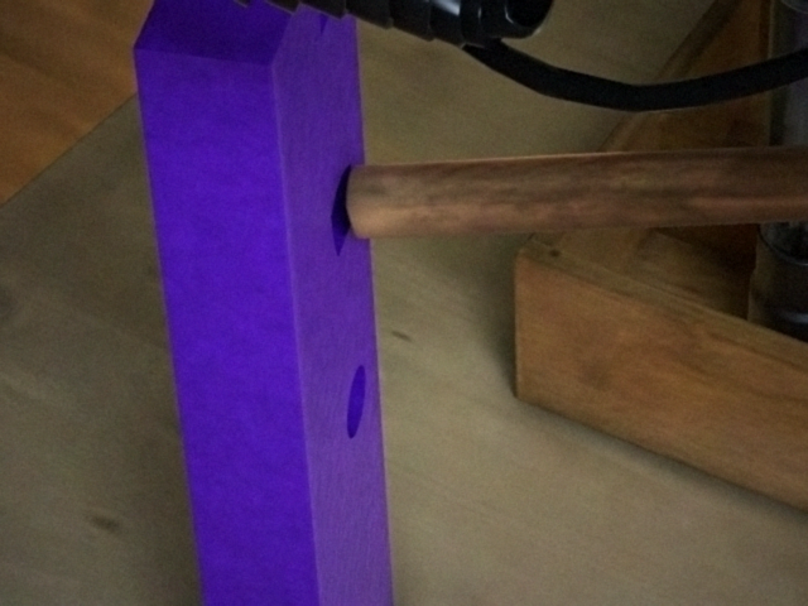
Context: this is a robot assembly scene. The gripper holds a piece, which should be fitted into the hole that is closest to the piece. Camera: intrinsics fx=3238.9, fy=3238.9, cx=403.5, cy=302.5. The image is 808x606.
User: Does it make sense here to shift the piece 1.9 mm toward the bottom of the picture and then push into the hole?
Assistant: Not yet. Tilt the piece's rear end 9 degrees toward the bottom of the picture, pivoting on its leading end. Then make that move, and guide it straight in.
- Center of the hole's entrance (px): x=342, y=210
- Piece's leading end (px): x=352, y=202
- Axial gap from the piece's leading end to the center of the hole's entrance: 2.0 mm
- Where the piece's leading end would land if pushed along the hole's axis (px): x=343, y=201
